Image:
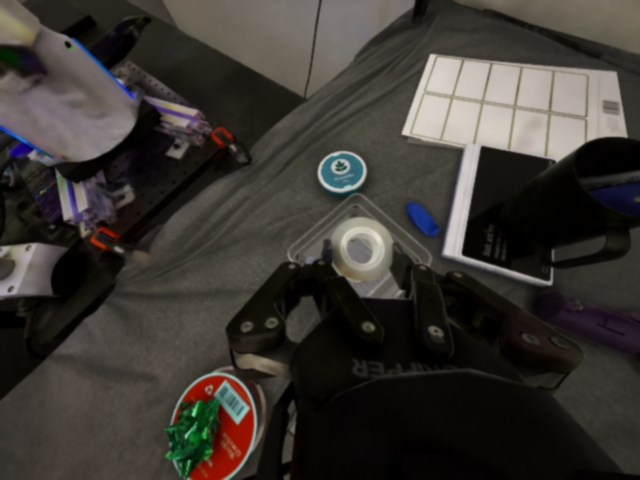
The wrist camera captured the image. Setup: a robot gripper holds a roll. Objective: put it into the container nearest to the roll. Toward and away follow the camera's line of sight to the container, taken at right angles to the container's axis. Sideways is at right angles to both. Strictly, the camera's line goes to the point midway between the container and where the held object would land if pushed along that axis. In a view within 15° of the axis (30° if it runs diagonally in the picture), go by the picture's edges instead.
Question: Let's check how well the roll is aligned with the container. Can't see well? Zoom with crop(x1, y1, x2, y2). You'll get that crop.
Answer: crop(270, 90, 540, 360)
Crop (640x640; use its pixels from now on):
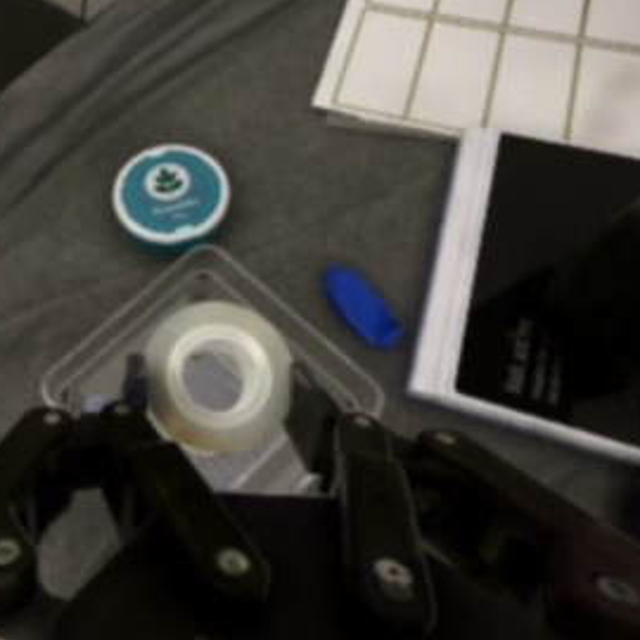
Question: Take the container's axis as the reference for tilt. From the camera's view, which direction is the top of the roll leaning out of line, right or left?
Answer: Right
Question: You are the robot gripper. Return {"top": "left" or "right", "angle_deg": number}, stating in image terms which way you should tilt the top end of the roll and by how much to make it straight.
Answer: {"top": "left", "angle_deg": 7}
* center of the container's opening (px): [205, 390]
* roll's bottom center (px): [208, 383]
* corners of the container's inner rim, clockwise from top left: [37, 384], [206, 240], [388, 397], [205, 580]
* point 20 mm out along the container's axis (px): [210, 377]
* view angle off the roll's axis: 14°
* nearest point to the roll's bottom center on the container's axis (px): [206, 387]
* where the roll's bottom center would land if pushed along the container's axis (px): [207, 386]
